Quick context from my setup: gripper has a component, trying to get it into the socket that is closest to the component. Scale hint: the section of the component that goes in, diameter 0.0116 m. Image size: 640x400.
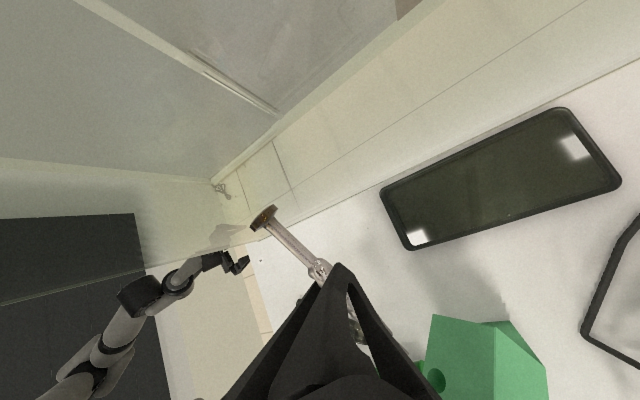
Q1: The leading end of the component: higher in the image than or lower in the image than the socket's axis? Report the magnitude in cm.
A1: higher, 0.31 cm
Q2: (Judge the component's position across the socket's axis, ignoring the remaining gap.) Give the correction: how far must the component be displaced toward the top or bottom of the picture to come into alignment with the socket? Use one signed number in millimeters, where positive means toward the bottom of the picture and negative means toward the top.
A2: +3.1 mm
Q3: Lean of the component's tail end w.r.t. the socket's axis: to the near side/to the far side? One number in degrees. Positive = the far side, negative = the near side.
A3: 2
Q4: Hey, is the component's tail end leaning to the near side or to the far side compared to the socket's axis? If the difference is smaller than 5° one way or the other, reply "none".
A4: none
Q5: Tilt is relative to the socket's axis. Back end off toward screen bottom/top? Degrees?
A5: Toward screen top, 7°
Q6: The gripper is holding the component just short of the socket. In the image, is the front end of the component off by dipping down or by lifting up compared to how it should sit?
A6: down
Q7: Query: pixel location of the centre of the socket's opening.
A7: [436, 380]
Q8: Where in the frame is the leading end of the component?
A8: [407, 353]
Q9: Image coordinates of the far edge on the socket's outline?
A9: [427, 374]
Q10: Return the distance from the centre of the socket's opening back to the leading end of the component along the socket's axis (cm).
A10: 2.90 cm
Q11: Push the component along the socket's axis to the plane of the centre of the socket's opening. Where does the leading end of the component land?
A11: [438, 375]
